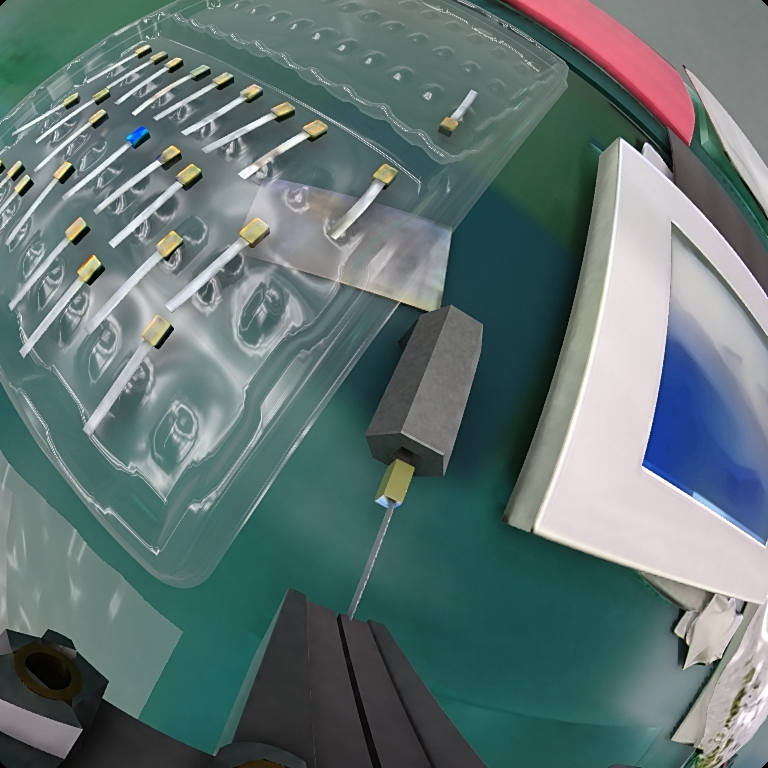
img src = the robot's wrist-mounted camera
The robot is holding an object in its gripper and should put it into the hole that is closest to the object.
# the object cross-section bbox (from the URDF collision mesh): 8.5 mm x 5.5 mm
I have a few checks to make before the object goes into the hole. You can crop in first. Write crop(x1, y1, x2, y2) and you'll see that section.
crop(290, 410, 470, 590)
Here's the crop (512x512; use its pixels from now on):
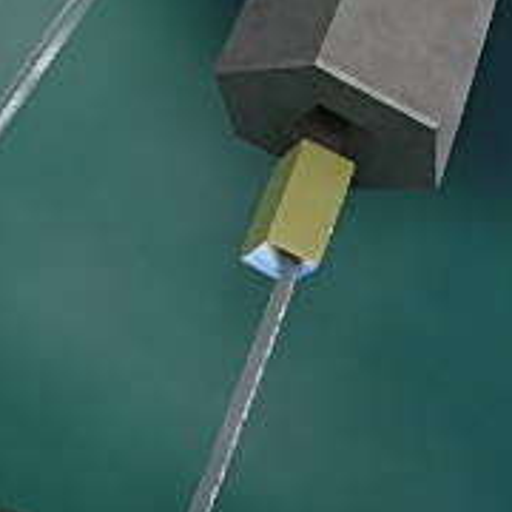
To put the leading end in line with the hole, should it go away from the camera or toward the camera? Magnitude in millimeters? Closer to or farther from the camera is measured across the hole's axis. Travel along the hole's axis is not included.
toward, 2.6 mm
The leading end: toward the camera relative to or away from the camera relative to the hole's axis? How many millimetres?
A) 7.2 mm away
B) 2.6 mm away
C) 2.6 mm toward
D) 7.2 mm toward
B
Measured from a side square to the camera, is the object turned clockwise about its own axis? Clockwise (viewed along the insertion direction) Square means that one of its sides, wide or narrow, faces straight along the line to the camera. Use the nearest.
yes
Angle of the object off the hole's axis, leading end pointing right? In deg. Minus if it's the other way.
-1
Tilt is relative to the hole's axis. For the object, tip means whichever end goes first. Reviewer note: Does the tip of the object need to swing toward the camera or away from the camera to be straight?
The tip needs to swing 2° toward the camera.
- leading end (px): [316, 161]
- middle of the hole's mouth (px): [327, 133]
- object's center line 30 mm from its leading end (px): [204, 447]
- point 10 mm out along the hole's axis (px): [291, 224]
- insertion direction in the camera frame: [0.36, -0.75, 0.56]
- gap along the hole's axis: 2.1 mm
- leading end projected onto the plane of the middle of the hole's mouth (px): [323, 143]
